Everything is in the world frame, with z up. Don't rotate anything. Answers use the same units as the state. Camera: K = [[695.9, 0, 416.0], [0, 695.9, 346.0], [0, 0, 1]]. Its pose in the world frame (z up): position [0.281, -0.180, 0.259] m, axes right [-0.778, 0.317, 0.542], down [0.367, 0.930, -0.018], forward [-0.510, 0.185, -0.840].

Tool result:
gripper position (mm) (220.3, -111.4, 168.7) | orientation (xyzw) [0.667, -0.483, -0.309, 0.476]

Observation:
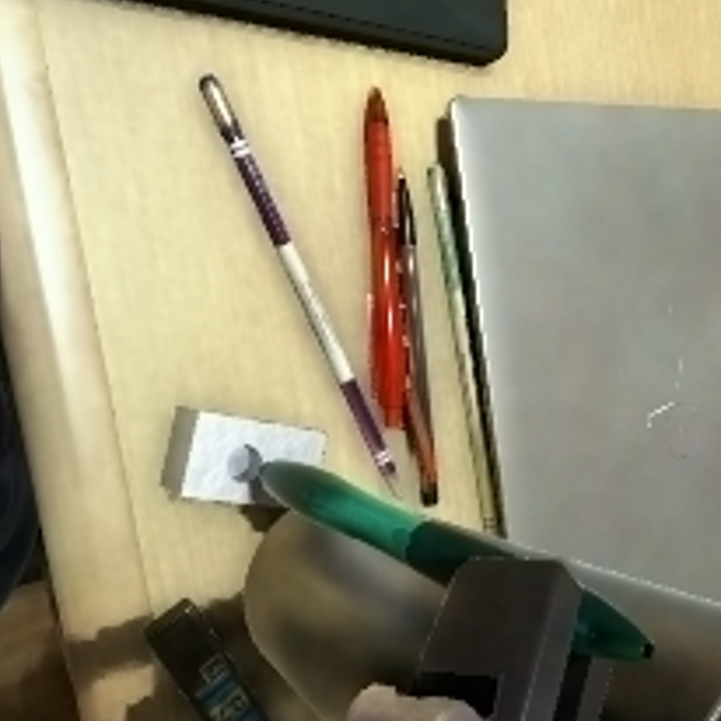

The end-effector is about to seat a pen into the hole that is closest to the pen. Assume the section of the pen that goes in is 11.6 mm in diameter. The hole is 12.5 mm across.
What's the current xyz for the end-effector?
(220.3, -111.4, 168.7)
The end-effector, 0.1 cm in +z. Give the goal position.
(220.3, -111.4, 169.7)
